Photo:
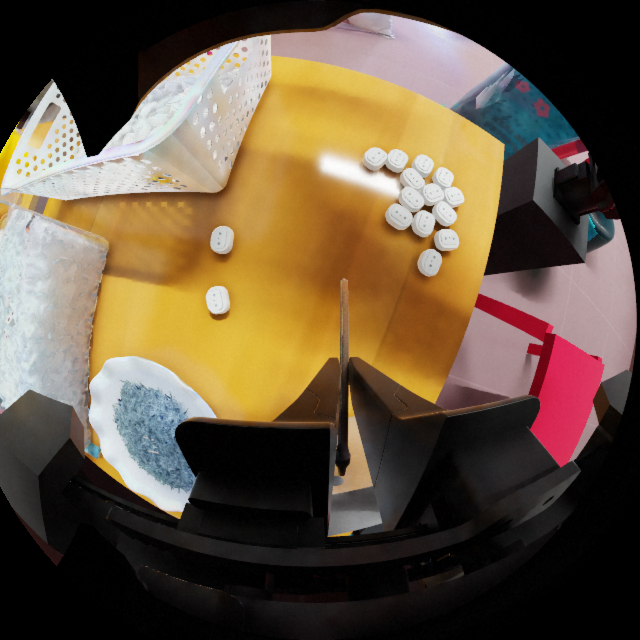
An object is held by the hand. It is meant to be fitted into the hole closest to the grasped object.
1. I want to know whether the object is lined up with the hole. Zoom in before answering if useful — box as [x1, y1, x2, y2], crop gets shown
[290, 410, 390, 510]
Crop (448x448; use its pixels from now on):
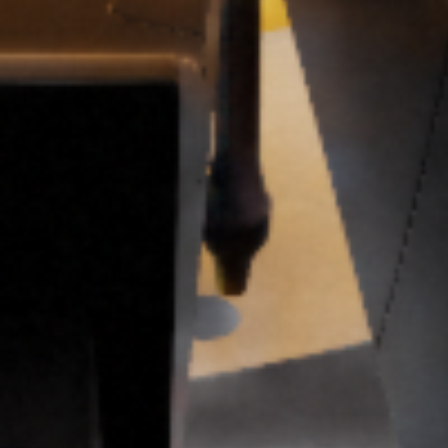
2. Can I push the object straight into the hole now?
Not yet. Swing the object's back end 8° away from the camera, pivoting on its leading end. Shift the object 3.5 mm left and 3.2 mm towards the camera. Then slide it straight in.
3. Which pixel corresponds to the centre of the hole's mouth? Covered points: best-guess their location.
(202, 317)
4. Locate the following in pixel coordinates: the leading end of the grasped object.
(231, 286)
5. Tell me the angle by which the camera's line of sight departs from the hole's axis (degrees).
49
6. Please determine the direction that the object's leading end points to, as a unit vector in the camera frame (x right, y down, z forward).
[0.02, 0.98, 0.21]
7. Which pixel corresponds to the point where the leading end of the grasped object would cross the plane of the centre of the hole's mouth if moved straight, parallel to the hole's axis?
(230, 302)
